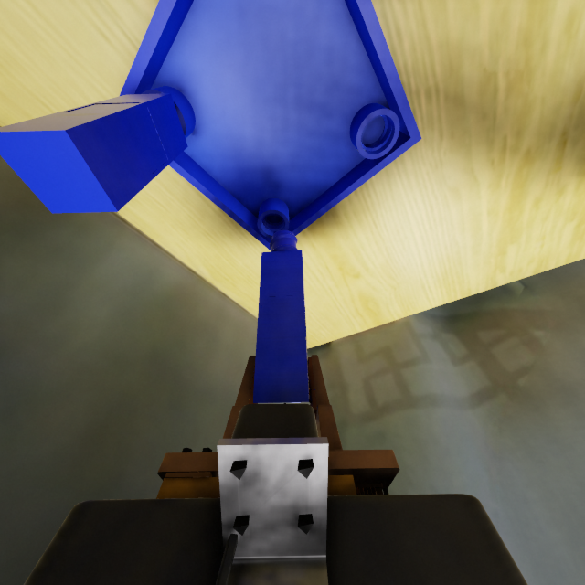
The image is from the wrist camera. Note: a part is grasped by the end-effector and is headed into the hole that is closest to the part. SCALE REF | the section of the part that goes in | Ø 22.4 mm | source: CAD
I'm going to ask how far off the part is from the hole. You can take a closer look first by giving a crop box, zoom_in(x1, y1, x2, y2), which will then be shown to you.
zoom_in(200, 150, 400, 350)
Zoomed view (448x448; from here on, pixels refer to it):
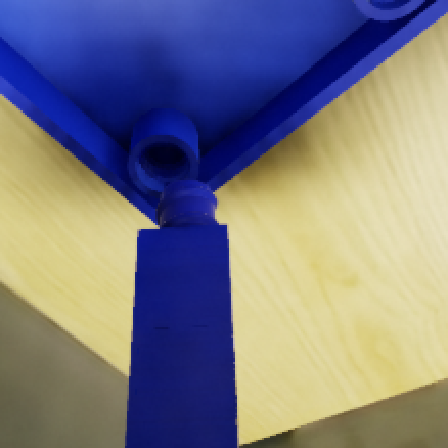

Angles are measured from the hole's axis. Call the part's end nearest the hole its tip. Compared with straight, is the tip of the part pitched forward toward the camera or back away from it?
The tip is pitched forward toward the camera.

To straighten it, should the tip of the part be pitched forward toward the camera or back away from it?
The tip should be pitched back away from the camera.

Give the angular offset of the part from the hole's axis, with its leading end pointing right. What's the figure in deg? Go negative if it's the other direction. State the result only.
-1

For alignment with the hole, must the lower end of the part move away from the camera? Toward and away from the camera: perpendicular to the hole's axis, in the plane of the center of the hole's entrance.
yes

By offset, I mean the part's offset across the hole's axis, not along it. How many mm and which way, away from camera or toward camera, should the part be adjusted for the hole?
11.3 mm away from the camera.

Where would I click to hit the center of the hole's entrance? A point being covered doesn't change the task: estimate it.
[163, 168]

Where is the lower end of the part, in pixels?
[188, 197]

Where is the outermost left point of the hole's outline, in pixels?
[135, 166]

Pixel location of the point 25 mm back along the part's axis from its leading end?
[188, 252]

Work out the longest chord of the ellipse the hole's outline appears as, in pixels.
56

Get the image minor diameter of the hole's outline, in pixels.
49

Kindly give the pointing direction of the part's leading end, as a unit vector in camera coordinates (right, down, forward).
[-0.02, -0.89, 0.46]

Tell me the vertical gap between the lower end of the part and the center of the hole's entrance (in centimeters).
3.91

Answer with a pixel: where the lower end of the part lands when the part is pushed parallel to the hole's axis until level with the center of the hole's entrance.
[188, 145]
